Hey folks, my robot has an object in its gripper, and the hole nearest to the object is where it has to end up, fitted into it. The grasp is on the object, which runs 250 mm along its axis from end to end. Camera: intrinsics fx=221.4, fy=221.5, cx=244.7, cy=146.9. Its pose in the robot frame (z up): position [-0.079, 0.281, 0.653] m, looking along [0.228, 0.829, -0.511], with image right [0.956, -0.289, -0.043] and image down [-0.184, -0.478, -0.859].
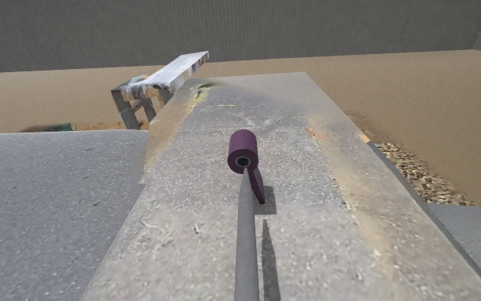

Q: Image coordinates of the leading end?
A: [245, 168]

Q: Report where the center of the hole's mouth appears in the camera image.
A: [242, 161]

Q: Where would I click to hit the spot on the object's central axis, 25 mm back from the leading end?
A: [245, 195]

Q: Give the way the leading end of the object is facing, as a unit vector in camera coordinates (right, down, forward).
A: [0.00, -0.52, 0.86]

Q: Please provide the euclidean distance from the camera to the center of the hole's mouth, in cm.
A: 14.8 cm

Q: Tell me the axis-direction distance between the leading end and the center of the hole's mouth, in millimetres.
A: 5.2

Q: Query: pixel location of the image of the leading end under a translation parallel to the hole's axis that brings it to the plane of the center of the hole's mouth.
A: [245, 164]

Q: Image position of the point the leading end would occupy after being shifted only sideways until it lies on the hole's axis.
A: [242, 166]

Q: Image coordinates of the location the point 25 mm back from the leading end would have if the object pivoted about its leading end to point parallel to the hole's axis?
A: [245, 195]

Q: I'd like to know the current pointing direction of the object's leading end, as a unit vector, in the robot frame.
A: [0.29, 0.96, 0.01]

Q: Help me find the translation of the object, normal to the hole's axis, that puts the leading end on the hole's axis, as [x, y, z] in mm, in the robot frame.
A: [-1.7, 0.5, 1.8]

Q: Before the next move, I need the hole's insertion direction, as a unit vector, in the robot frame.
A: [0.29, 0.96, 0.00]

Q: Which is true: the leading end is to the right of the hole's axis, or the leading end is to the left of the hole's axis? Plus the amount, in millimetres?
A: 1.9 mm right

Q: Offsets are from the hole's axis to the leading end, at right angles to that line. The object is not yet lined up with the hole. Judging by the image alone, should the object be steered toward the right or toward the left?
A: Toward the left

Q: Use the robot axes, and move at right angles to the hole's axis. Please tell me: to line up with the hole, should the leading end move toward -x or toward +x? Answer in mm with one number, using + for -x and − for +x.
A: 1.7

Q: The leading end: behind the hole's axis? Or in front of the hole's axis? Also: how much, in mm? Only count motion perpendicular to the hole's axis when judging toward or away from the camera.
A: 1.7 mm behind
